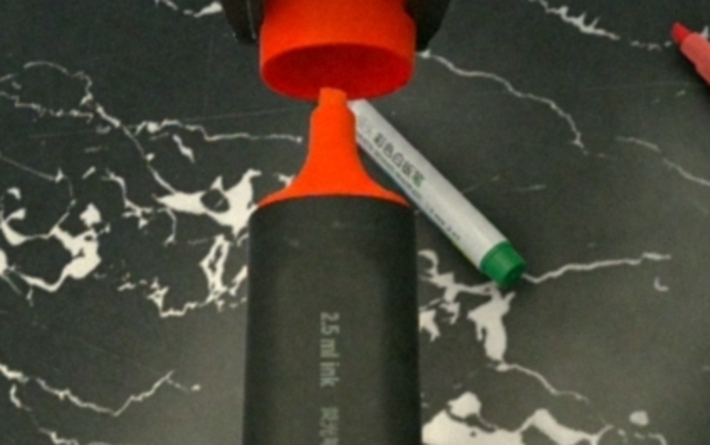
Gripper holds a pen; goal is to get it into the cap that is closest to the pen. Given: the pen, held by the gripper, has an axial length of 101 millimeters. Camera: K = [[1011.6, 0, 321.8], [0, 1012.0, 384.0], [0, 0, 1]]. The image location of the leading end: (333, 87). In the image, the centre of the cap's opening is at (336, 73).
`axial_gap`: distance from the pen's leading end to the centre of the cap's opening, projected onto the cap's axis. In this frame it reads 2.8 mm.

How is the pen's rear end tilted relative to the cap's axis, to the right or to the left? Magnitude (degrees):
right, 1 degree

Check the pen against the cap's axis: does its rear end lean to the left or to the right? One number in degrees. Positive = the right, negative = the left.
1

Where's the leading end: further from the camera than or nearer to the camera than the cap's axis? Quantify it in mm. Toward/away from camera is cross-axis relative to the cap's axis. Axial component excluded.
further, 0.1 mm

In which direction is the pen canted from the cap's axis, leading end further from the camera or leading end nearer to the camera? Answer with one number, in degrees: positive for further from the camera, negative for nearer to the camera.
4

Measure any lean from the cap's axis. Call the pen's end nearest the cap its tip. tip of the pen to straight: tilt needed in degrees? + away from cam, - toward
-4°
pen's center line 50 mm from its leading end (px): (331, 349)
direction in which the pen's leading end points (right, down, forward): [0.01, -0.92, 0.39]
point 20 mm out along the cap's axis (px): (334, 174)
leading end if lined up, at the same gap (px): (336, 87)
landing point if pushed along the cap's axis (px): (333, 73)
